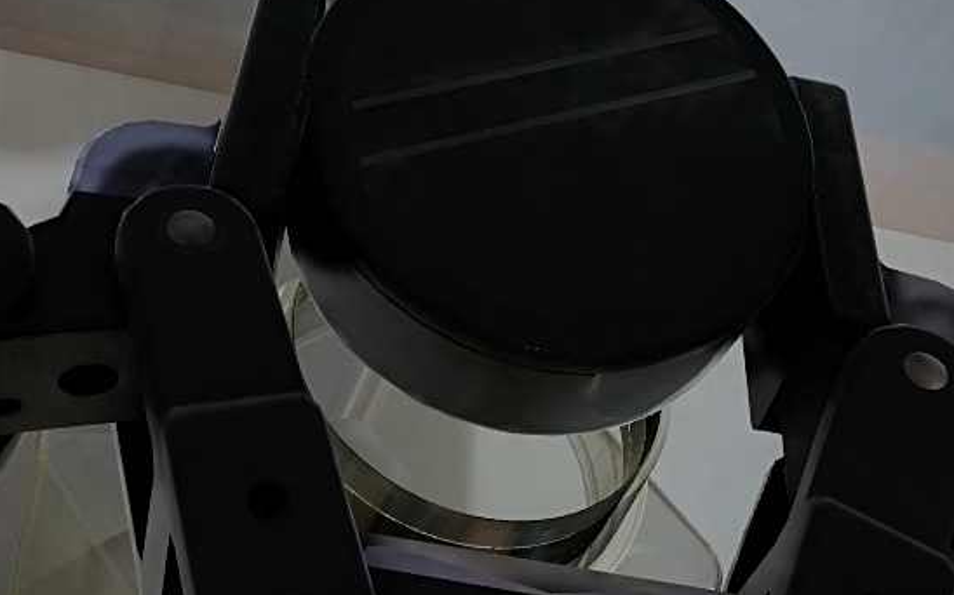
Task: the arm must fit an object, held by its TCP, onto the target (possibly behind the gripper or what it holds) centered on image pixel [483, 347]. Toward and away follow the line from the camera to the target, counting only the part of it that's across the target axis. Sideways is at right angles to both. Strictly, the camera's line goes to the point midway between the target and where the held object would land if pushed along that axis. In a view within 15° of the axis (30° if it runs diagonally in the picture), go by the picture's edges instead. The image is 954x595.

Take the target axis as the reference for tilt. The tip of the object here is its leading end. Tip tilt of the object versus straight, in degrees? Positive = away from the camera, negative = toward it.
+14°
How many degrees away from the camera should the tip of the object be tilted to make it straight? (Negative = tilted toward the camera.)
-14°
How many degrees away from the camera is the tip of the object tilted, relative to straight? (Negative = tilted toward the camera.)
14°
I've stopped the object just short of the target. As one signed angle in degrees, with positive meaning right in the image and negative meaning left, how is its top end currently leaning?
-2°
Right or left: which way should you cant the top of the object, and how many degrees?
Right, 2 degrees
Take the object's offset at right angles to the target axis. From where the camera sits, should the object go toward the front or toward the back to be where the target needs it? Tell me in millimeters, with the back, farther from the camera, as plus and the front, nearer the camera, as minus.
-6.5 mm
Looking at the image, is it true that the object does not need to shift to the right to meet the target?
No
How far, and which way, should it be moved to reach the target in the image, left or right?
3.0 mm right
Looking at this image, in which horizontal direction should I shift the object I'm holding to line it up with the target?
To the right.
